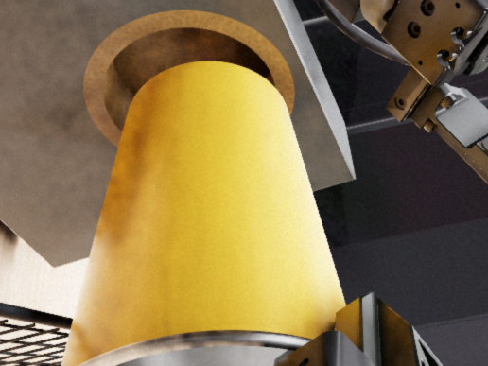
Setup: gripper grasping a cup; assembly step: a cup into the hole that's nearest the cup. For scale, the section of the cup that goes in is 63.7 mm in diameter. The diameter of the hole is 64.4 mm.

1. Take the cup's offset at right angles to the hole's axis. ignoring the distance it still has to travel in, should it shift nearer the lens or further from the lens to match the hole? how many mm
nearer the lens, 2.8 mm

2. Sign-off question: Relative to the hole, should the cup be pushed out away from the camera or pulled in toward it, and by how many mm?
In toward the camera, 2.8 mm

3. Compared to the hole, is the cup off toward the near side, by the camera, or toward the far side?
Toward the far side, 2.8 mm.

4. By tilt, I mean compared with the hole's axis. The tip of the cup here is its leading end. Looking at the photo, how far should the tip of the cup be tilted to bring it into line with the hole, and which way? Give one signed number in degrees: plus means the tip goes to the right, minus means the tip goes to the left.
2°

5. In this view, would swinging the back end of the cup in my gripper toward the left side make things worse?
No

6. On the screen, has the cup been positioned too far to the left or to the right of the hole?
It has been positioned too far to the right.

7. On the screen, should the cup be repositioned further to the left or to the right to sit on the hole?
It should be repositioned further to the left.

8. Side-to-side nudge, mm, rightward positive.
-7.0 mm
